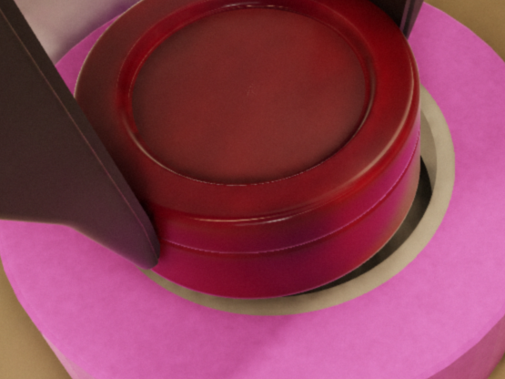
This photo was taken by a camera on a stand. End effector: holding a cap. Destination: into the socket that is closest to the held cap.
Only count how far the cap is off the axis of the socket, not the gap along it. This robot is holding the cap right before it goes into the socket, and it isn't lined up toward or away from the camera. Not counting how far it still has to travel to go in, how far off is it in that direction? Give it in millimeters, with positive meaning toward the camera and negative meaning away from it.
+2.0 mm
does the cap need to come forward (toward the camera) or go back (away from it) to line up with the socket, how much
back, 2.0 mm
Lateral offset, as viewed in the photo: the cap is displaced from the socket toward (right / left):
Left
